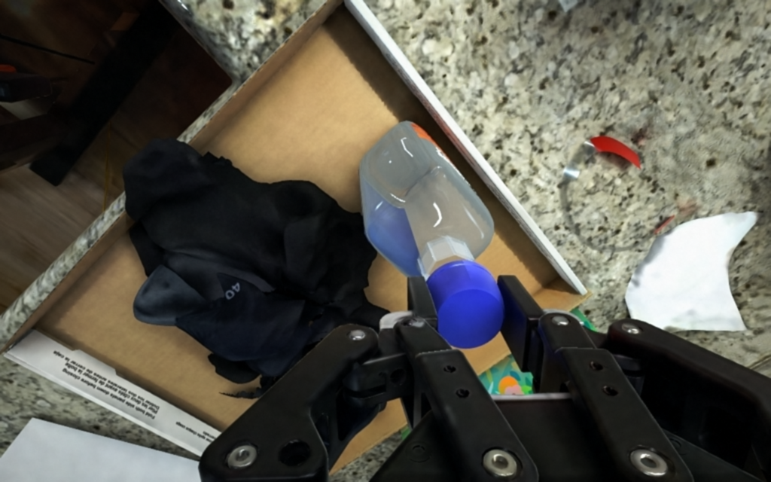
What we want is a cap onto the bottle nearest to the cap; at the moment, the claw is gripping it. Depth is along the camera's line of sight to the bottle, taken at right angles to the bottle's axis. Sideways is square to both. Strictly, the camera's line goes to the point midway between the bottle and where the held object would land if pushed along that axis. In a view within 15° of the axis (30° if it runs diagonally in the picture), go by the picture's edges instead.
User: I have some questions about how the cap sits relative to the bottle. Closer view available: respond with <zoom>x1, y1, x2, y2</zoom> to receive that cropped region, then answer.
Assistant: <zoom>380, 220, 510, 350</zoom>
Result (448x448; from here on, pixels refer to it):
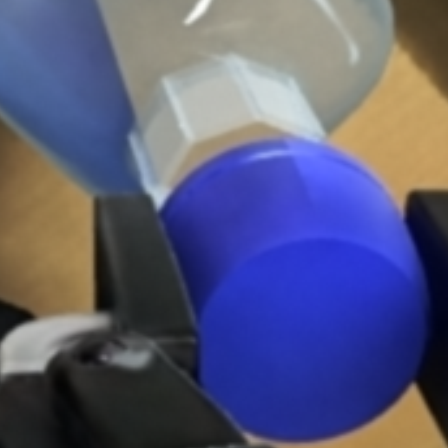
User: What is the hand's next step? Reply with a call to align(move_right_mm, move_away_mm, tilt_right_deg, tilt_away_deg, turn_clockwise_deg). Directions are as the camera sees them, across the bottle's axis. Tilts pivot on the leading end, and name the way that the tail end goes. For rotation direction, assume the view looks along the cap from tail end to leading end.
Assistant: align(0.2, 0.4, 0, 9, 0)
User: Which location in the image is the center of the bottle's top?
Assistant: (247, 197)
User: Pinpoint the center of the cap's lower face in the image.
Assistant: (272, 255)
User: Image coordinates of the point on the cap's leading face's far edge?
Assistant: (318, 358)
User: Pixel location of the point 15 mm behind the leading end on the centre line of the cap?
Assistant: (298, 313)
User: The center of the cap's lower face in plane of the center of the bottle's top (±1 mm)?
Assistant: No
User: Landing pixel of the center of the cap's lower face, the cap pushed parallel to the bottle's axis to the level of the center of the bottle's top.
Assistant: (245, 195)
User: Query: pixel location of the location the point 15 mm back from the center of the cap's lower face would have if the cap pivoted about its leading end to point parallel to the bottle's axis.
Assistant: (305, 329)
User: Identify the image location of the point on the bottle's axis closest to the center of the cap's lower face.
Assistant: (274, 257)
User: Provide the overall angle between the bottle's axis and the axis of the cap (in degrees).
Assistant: 9 deg
